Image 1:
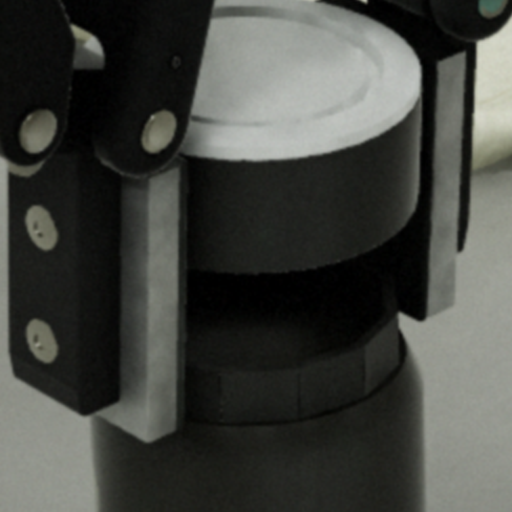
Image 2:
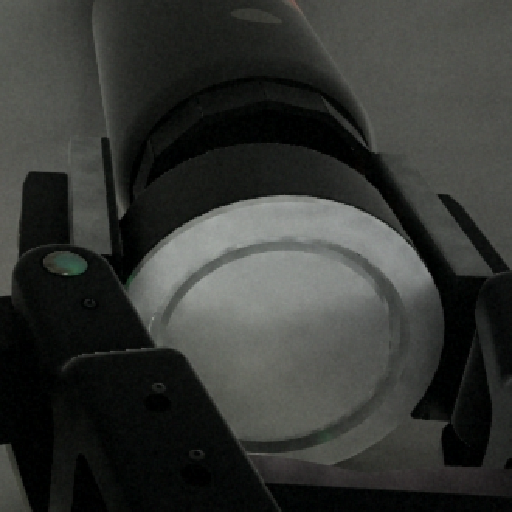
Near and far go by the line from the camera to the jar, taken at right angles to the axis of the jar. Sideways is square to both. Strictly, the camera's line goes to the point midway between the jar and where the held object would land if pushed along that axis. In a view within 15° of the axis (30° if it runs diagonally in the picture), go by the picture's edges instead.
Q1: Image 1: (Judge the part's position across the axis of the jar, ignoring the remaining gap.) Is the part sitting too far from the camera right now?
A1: Yes
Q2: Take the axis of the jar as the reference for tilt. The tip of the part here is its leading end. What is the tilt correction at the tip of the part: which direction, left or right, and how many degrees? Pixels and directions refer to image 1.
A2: Right, 3°
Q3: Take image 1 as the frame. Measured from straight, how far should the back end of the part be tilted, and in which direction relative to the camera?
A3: 2°, away from the camera
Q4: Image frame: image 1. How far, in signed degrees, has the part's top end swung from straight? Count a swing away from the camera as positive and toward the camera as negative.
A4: -2°
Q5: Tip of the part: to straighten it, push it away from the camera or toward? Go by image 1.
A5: Toward
